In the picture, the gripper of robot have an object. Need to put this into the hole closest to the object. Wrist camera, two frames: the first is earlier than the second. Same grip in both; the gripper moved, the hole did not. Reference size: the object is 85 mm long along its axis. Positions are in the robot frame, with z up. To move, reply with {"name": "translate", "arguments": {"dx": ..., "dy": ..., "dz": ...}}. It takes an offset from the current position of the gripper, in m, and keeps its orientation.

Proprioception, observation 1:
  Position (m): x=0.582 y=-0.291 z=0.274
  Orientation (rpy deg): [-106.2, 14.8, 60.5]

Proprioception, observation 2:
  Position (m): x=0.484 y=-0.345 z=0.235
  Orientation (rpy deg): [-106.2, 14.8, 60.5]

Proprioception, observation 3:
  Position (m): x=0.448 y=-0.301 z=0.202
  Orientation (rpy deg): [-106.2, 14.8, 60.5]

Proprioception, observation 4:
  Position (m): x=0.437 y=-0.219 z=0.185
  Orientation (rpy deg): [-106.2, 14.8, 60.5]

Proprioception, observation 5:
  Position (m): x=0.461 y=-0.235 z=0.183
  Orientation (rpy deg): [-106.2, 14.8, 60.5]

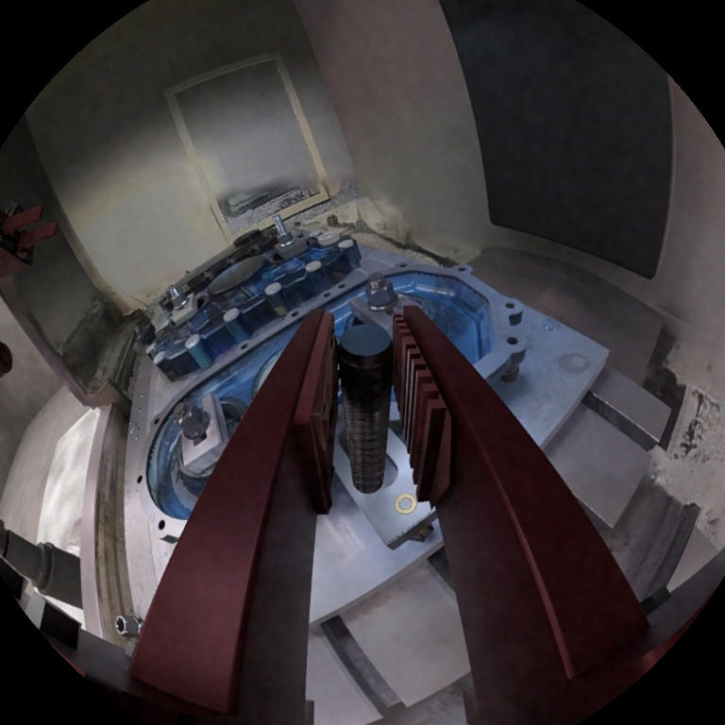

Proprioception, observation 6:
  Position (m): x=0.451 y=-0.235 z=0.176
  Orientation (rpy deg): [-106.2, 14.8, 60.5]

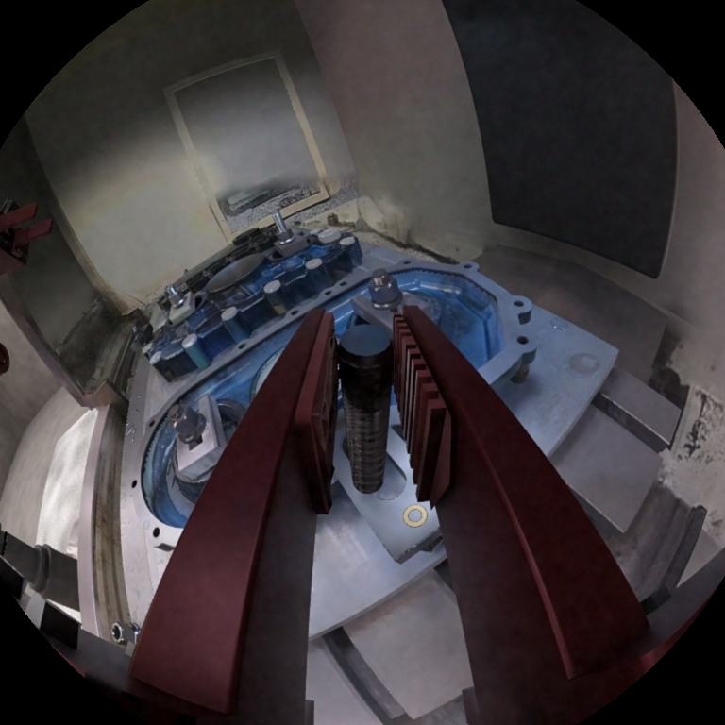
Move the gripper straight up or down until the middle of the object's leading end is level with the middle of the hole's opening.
{"name": "translate", "arguments": {"dx": 0.000, "dy": 0.000, "dz": -0.008}}
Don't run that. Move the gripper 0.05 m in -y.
{"name": "translate", "arguments": {"dx": 0.000, "dy": -0.050, "dz": 0.000}}
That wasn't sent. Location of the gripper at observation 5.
x=0.461 y=-0.235 z=0.183
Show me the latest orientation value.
[-106.2, 14.8, 60.5]
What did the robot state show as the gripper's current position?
x=0.451 y=-0.235 z=0.176
